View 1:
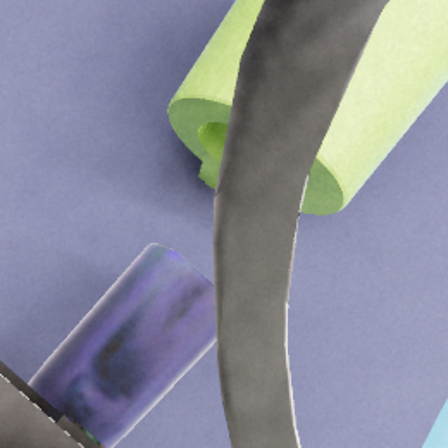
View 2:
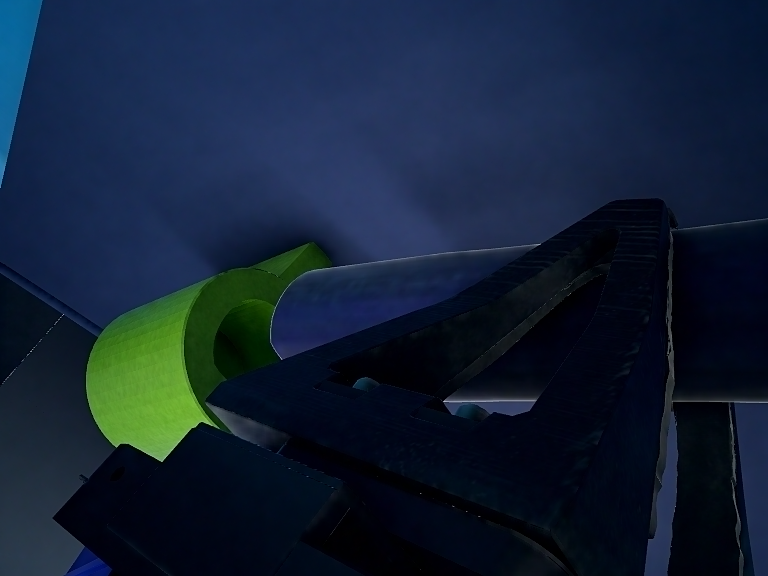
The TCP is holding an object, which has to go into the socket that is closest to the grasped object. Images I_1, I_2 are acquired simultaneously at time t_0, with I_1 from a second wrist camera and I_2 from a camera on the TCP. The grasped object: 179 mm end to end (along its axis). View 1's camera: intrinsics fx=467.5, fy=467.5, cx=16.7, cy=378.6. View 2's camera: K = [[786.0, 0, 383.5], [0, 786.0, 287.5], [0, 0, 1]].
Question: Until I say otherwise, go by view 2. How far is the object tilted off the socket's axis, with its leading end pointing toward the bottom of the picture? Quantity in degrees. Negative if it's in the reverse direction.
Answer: -9.1
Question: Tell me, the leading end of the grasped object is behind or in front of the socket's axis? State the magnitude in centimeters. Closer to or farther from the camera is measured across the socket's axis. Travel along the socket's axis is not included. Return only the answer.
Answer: 0.83 cm in front
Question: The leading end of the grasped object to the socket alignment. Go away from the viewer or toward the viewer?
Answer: Away
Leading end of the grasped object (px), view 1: (193, 279)
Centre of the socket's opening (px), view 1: (249, 160)
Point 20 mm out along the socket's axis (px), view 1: (203, 224)
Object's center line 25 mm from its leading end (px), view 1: (133, 344)
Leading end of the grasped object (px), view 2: (316, 334)
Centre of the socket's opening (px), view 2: (261, 355)
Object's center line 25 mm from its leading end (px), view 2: (388, 330)
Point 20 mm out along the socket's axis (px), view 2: (304, 343)
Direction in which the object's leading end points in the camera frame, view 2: [-0.75, 0.07, 0.65]
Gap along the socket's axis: 3.46 cm
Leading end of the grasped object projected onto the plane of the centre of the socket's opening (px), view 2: (238, 356)
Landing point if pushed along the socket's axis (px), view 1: (275, 168)
